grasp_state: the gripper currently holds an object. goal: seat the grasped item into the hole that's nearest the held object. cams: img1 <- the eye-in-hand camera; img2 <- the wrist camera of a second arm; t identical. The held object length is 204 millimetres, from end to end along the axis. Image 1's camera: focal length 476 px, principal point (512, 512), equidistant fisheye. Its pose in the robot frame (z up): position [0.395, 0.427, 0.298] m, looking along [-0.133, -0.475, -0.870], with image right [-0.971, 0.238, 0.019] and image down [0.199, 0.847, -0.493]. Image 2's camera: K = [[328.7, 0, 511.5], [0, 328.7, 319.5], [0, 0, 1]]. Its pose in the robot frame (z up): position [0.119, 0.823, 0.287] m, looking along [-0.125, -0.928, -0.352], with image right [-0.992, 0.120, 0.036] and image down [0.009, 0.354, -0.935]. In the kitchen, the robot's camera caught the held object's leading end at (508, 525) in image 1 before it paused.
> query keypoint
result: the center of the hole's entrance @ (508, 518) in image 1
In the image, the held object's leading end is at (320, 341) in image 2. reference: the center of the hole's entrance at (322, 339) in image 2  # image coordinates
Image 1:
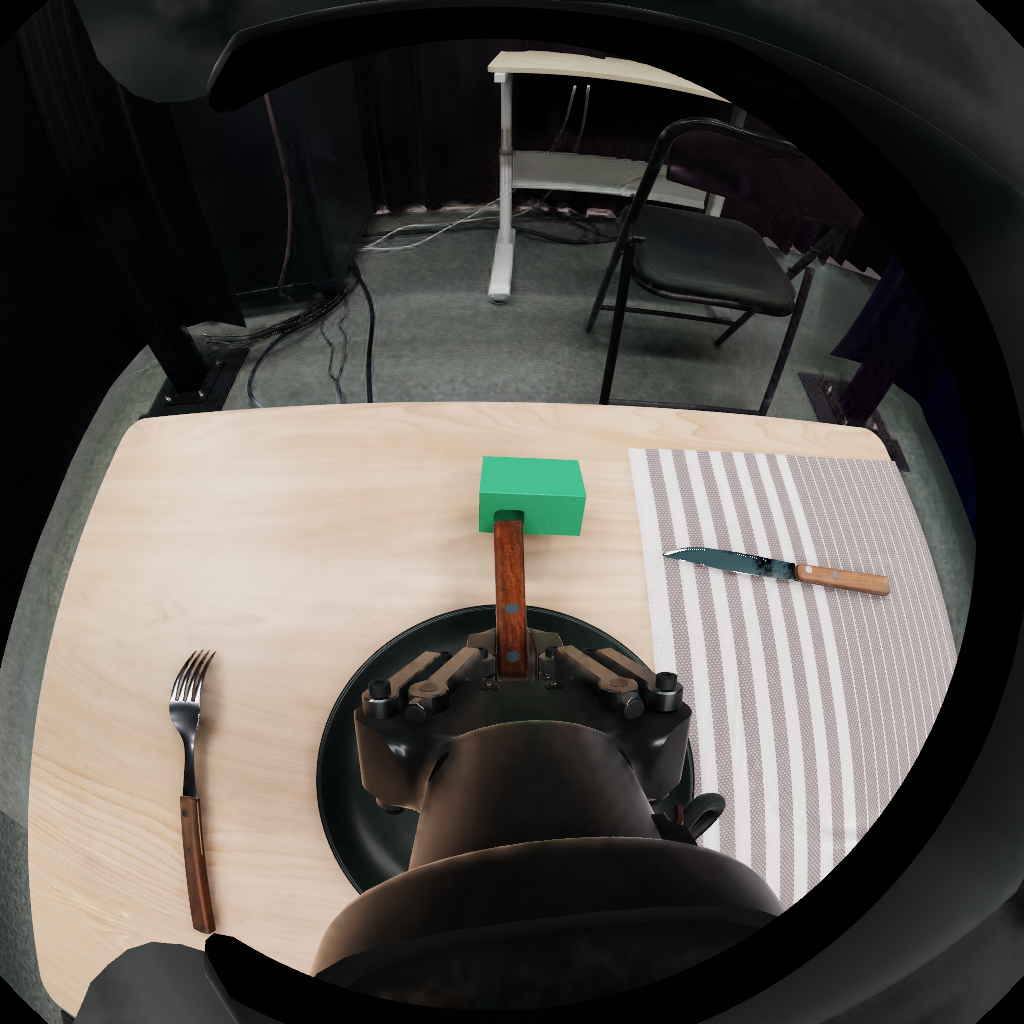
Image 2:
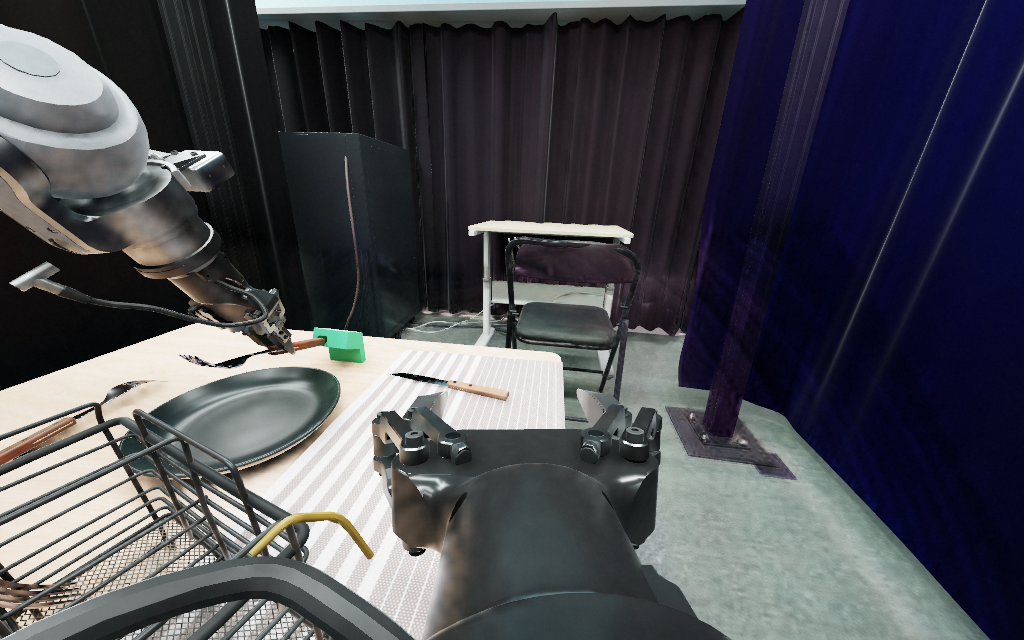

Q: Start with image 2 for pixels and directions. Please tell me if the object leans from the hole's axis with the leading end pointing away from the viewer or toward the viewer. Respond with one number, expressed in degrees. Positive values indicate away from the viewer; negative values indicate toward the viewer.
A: 1
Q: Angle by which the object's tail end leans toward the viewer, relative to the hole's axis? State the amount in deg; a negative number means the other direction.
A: 1
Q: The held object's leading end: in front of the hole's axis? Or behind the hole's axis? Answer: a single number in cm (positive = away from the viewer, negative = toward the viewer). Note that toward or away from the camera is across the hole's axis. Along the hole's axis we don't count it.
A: 0.06
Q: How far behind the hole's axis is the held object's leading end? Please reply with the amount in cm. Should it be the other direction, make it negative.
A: 0.06
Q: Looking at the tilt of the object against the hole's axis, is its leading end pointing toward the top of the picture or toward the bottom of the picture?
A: up
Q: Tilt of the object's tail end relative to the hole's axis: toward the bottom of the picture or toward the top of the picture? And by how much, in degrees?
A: 8° down
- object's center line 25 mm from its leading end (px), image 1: (509, 558)
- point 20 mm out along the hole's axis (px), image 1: (508, 540)
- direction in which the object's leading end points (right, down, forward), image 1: [-0.03, -0.70, 0.72]
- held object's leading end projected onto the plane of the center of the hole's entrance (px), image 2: (321, 341)
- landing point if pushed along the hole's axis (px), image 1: (508, 522)
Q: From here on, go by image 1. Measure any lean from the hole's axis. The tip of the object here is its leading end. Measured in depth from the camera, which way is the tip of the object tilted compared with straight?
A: Toward the camera
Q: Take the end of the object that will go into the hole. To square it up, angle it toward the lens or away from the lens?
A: Away from the lens
